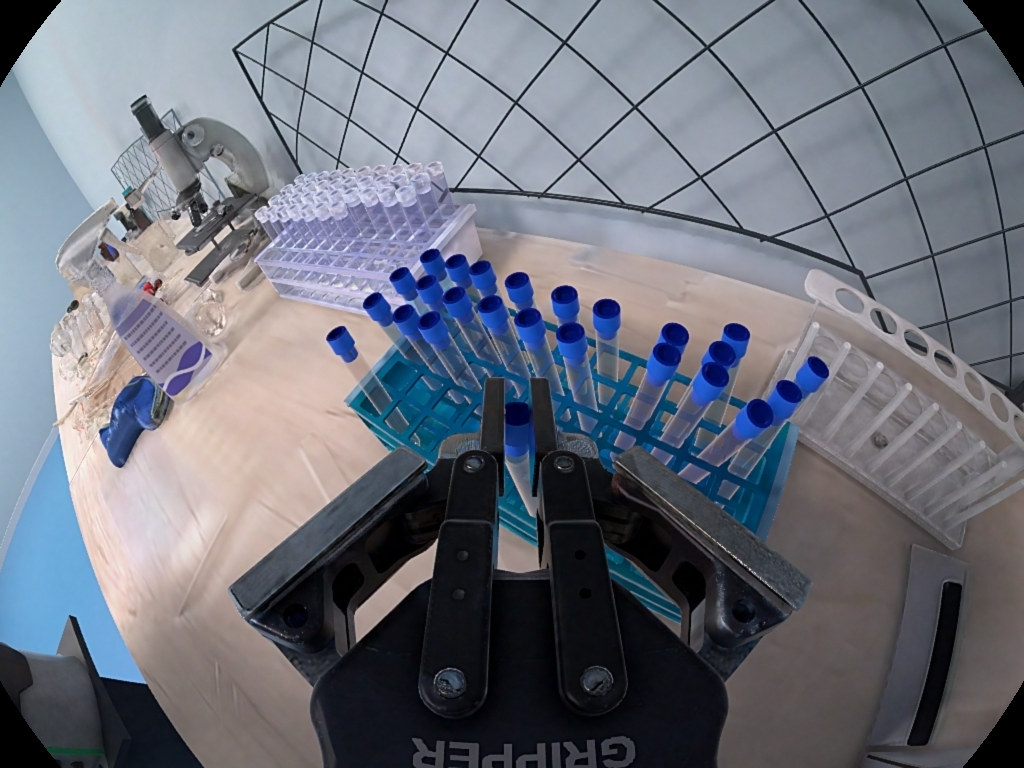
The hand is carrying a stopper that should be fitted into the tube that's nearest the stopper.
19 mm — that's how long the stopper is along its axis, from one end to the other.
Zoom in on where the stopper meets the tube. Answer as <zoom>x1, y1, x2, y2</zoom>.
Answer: <zoom>450, 400, 550, 500</zoom>
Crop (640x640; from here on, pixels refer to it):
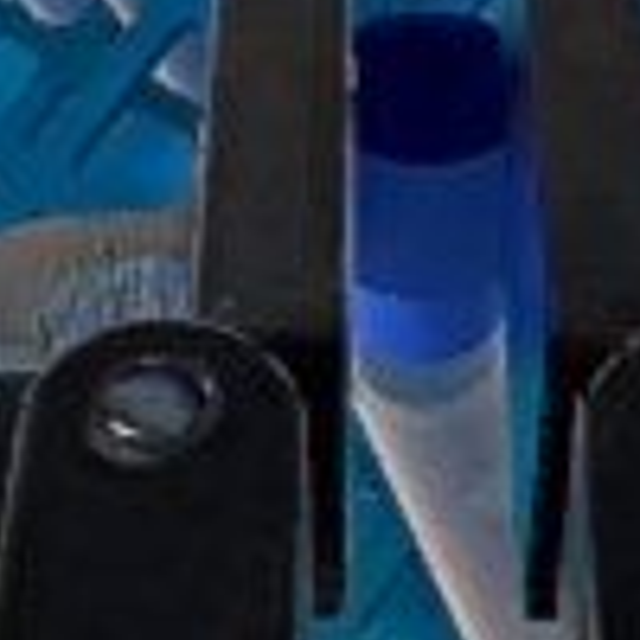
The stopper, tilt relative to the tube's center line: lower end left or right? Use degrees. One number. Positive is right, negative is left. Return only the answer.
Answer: -14
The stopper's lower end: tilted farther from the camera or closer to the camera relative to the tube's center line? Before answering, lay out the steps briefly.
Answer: Lower end at (424, 312)
10 mm back along its center line: (424, 196)
If it were straight, that would be at (395, 239)
The difference has a component of 34.6 px farther from the camera
At about 14.98 px/mm, that's 34.6 / 14.98 = 2.3 mm
Its tail end leans asin(2.3 / 10) = 13° that way, so its lower end points closer to the camera
=> Closer
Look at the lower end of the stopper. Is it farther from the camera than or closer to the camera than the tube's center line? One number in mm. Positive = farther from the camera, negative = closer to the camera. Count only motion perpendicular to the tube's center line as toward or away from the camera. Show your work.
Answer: Lower end at (424, 312), tube at (425, 335)
Gap along the axis ≈ 3.9 mm
Pushed straight in, it lands at (434, 339)
Its miss has a component of 6.7 px closer to the camera
Scale that way ≈ 14.26 px/mm
Offset = 6.7 / 14.26 = 0.5 mm
=> -0.5
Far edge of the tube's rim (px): (400, 269)
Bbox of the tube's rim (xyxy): [348, 264, 504, 407]
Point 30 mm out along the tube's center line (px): (333, 95)
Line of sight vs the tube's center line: 27°
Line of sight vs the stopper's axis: 43°
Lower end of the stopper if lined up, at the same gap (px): (415, 308)
